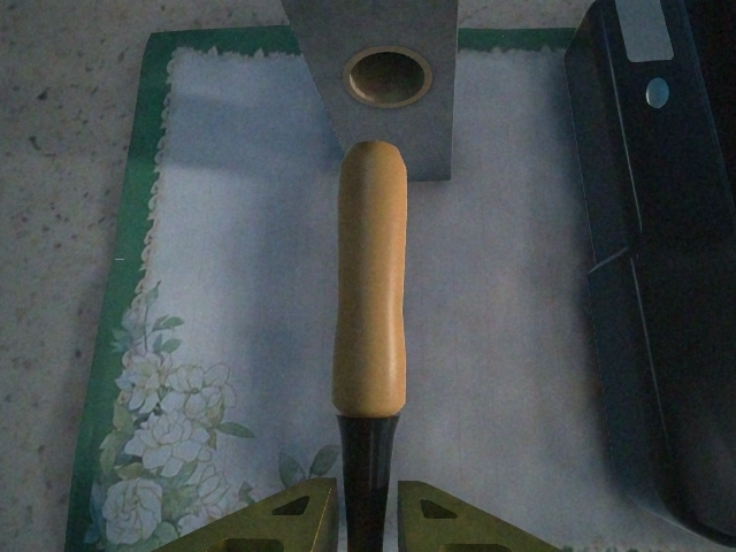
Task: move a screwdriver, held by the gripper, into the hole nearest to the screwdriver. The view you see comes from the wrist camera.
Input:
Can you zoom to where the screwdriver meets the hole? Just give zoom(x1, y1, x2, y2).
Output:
zoom(260, 40, 640, 420)
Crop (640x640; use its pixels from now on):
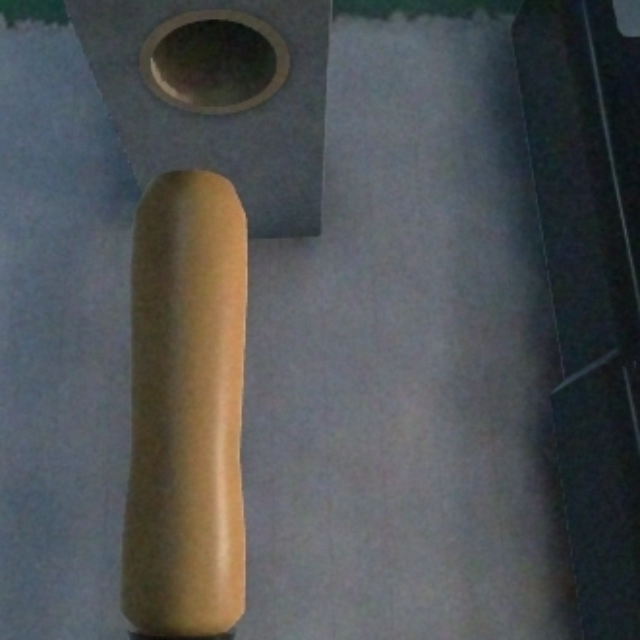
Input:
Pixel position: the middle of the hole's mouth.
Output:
(214, 66)
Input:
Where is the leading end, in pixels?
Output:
(190, 182)
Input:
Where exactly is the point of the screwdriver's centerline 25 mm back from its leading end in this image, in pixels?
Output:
(186, 374)
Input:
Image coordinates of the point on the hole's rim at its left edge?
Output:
(151, 65)
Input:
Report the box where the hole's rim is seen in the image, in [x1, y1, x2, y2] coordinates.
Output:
[151, 19, 277, 107]
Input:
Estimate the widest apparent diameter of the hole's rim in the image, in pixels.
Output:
126
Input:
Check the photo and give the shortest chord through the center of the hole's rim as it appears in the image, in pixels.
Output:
87
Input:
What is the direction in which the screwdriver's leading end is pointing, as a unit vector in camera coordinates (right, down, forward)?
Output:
[0.02, -0.99, 0.16]
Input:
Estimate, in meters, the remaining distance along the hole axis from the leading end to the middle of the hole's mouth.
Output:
0.0123 m
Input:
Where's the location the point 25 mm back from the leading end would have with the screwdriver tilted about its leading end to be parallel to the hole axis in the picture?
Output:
(184, 369)
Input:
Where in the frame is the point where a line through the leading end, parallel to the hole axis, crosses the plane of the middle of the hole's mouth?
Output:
(192, 99)
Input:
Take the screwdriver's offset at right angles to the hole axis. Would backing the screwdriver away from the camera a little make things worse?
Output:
Yes
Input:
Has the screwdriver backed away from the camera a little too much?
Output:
Yes
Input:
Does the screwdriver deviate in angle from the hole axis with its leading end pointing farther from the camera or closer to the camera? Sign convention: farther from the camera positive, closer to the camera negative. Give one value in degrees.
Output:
-5
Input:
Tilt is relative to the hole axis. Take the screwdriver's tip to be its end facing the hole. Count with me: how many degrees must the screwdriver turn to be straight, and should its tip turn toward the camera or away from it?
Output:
5 degrees, away from the camera.
